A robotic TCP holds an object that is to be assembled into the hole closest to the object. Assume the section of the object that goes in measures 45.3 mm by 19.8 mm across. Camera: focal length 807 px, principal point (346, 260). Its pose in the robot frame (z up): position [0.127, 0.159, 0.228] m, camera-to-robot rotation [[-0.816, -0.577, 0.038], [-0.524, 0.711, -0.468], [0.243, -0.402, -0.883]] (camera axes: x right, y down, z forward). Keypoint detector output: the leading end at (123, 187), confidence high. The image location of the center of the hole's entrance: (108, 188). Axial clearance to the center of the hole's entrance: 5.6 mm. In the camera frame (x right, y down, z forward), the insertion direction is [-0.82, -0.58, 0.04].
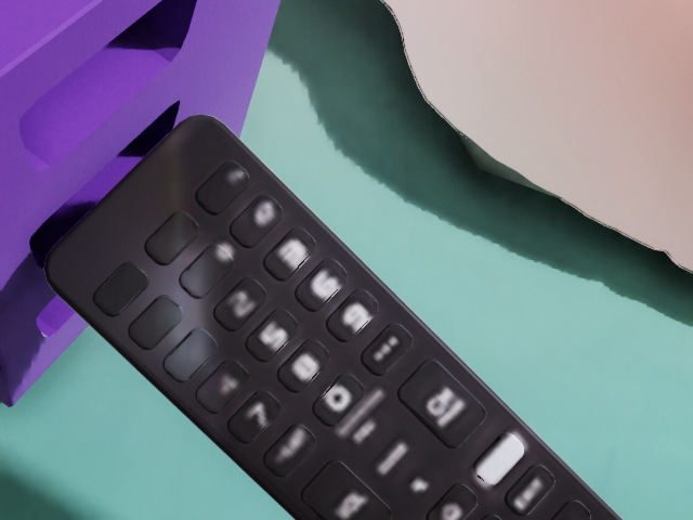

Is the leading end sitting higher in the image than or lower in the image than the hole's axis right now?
higher

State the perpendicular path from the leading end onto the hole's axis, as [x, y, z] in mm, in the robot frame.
[0.0, -2.3, -10.2]

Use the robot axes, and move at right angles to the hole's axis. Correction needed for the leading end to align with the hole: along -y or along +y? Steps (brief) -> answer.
Move toward the bottom of the picture ≈ 1.8 mm, along [0.00, 0.92, -0.38]
Move to the far side ≈ 10.3 mm, along [0.00, -0.38, -0.92]
y: 1.8 × 0.92 + 10.3 × -0.38 = -2.3 mm
Final answer: -y

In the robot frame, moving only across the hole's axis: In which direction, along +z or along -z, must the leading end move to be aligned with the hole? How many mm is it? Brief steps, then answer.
Move toward the bottom of the picture ≈ 1.8 mm, along [0.00, 0.92, -0.38]
Move to the far side ≈ 10.3 mm, along [0.00, -0.38, -0.92]
z: 1.8 × -0.38 + 10.3 × -0.92 = -10.2 mm
Final answer: 10.2 mm -z

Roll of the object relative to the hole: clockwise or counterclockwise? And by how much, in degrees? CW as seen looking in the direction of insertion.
28 deg counterclockwise

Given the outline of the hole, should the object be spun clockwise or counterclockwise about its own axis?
clockwise

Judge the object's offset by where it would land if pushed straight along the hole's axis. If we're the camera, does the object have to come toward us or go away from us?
away from us

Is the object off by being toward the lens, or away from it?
Toward the lens, 10.3 mm.

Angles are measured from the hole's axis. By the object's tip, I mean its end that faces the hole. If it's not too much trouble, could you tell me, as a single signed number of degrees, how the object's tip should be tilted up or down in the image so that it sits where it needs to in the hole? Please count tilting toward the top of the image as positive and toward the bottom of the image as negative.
-9°

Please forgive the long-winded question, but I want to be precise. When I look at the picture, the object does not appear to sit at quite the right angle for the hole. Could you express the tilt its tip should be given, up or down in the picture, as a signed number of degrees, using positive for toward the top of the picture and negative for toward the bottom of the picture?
-9°

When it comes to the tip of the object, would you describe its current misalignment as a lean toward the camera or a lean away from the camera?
Toward

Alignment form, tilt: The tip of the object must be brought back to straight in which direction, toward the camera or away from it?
The tip must be brought back 8° away from the camera.

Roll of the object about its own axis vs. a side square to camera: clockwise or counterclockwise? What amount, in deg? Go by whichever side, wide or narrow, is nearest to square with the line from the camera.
3 deg counterclockwise

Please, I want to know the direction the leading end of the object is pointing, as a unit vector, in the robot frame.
[0.98, -0.09, 0.18]
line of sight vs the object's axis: 80 deg
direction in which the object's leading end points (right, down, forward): [-0.71, -0.70, -0.08]
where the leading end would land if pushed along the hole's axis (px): (100, 171)
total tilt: 12 deg
